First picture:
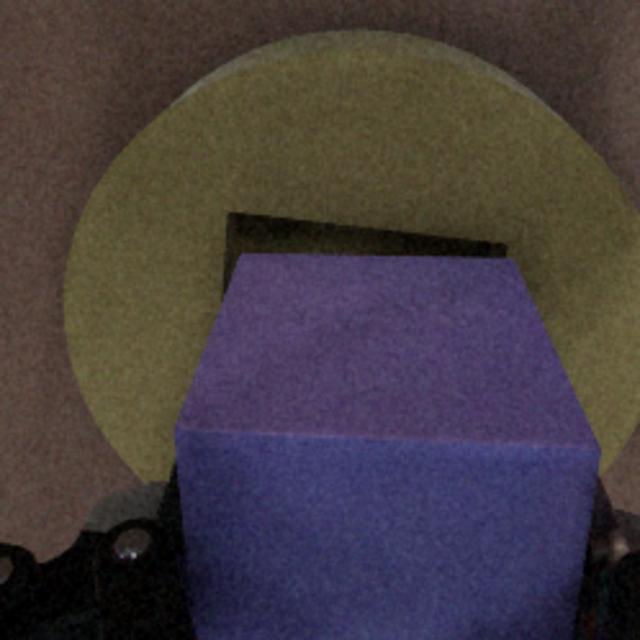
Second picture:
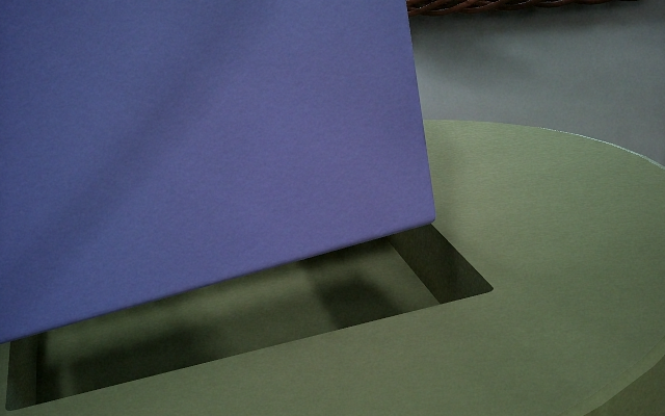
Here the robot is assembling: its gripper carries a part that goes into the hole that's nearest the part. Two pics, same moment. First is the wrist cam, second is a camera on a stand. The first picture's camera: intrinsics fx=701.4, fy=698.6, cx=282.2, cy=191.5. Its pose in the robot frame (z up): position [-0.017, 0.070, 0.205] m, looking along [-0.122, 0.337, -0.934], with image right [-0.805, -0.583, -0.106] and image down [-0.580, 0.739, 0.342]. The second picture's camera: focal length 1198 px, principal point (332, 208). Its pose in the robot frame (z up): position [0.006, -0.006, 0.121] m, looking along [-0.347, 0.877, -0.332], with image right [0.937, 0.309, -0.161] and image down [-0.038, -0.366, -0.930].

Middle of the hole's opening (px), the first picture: (349, 348)
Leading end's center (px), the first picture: (372, 370)
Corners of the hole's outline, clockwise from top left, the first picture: (227, 211), (508, 244), (459, 472), (213, 438)
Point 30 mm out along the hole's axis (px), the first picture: (347, 427)
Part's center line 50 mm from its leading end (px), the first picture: (376, 542)
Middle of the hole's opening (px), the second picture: (223, 263)
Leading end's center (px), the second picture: (177, 219)
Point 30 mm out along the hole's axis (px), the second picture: (185, 76)
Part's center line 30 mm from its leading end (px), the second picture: (135, 24)
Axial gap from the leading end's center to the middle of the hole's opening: 9 mm
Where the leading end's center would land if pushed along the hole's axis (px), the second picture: (189, 272)
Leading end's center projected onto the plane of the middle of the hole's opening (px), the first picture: (372, 350)
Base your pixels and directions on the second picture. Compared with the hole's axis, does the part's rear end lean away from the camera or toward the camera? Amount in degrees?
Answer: 0°
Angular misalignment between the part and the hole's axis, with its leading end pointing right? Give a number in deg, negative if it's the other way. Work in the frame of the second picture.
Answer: 0
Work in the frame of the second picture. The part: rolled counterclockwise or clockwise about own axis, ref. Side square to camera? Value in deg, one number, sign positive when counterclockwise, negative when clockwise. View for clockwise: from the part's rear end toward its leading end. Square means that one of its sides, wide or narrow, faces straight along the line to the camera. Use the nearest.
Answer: 8
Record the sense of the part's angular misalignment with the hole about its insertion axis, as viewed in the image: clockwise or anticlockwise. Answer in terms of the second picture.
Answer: anticlockwise
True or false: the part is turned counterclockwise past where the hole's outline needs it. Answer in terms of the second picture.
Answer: True
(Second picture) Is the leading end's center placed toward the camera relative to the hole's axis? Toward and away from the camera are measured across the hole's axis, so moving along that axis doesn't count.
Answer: Yes
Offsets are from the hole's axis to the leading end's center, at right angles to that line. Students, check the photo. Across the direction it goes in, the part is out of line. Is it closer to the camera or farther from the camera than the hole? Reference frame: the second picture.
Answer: Closer
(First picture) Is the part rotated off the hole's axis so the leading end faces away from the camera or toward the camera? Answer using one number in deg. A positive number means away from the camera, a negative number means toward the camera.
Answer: 0
